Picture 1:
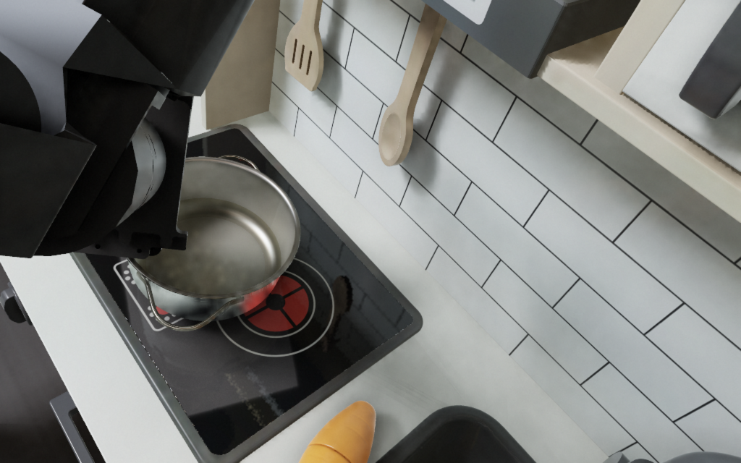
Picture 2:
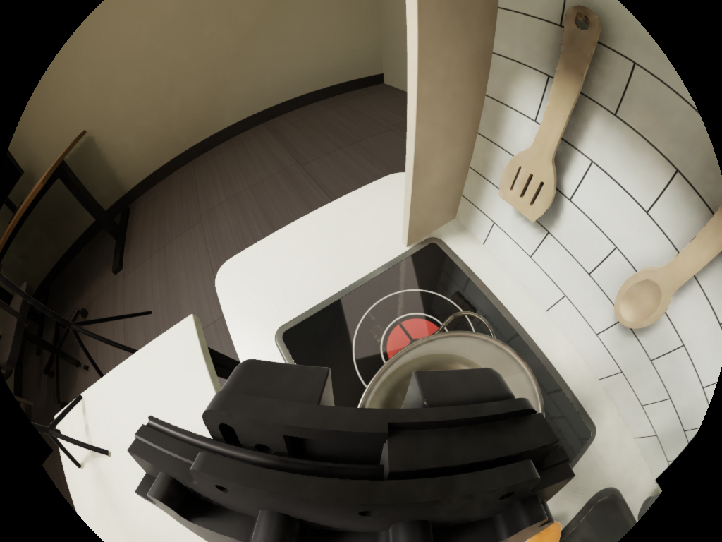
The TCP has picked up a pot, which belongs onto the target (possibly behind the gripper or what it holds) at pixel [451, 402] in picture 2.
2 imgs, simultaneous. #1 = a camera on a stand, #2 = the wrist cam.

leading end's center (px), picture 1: [207, 262]
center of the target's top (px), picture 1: [229, 254]
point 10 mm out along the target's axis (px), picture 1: [229, 246]
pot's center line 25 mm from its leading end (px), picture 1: [210, 243]
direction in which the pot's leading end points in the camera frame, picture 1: [-0.31, 0.59, 0.75]
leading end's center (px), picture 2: [436, 424]
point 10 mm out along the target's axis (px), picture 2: [454, 402]
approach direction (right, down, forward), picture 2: [0.08, 0.51, 0.85]
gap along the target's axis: 10 mm
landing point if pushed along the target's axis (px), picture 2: [433, 423]
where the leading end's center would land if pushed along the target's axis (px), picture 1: [208, 269]

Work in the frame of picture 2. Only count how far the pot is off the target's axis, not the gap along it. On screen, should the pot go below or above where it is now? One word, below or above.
above

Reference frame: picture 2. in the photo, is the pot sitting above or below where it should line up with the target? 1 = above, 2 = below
2

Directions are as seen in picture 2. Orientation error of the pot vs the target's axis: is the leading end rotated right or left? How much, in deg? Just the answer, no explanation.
4.8° left

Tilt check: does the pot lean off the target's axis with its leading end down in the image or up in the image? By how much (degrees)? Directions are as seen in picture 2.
3.0° up

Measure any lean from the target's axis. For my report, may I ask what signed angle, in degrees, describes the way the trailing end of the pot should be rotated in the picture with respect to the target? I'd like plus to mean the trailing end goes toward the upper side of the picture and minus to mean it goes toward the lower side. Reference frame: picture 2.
+3.0°

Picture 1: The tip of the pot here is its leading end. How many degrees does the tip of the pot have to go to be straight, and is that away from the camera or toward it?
3.1°, toward the camera

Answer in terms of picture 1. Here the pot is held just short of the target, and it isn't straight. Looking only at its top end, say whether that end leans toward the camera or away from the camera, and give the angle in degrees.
Toward the camera, 3.1°

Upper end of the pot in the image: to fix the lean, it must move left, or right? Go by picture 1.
left
